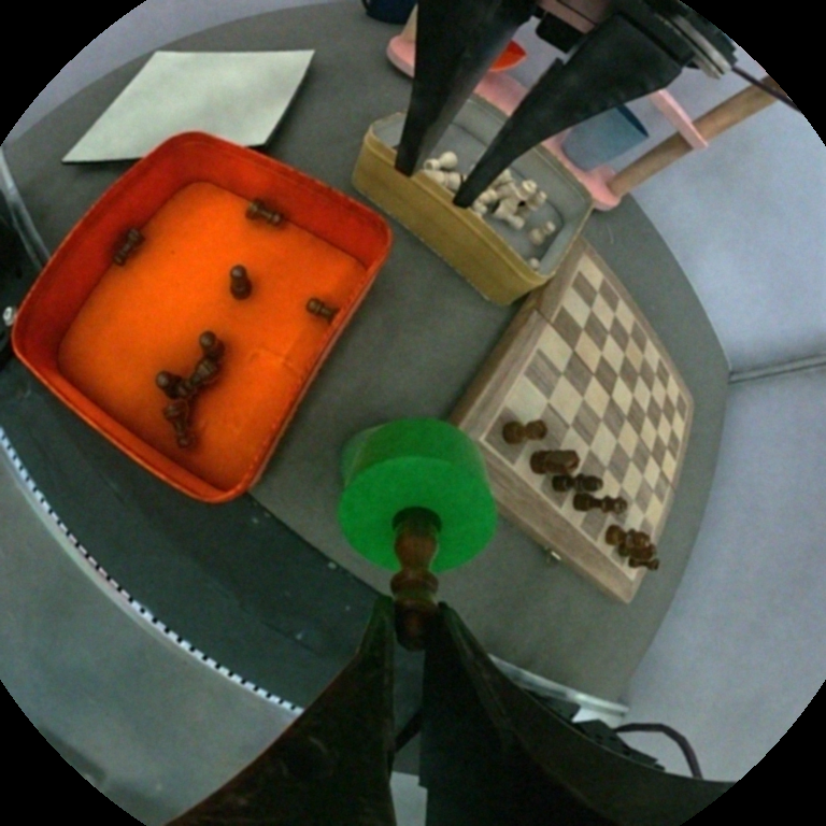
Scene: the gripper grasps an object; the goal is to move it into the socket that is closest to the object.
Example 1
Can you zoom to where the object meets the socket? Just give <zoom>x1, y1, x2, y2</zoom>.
<zoom>270, 450, 480, 660</zoom>
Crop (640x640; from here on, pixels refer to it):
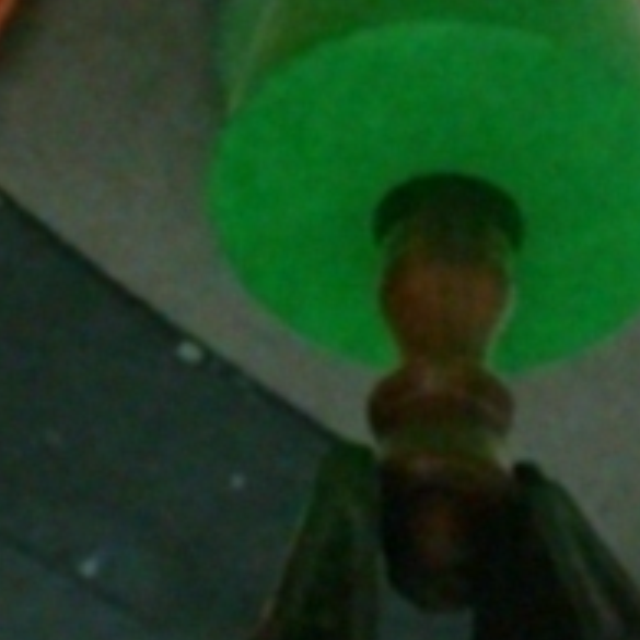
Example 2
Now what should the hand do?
Swing the object's back end 6° away from the camera, pivoting on its leading end. Shift the object 1.2 mm towards the camera. Then push it straight in.
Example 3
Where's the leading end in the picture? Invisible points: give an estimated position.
x=446, y=260
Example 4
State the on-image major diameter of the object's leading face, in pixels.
133 px
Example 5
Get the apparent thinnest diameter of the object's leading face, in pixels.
101 px
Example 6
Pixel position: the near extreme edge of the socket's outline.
x=451, y=171
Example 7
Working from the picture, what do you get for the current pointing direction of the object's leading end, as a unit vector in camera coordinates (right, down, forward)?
[0.03, -0.30, 0.95]
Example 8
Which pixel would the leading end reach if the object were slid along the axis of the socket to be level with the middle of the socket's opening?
x=447, y=235
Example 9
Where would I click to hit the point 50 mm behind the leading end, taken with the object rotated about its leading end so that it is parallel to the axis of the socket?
x=427, y=579
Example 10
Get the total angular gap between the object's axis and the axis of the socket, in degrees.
6°
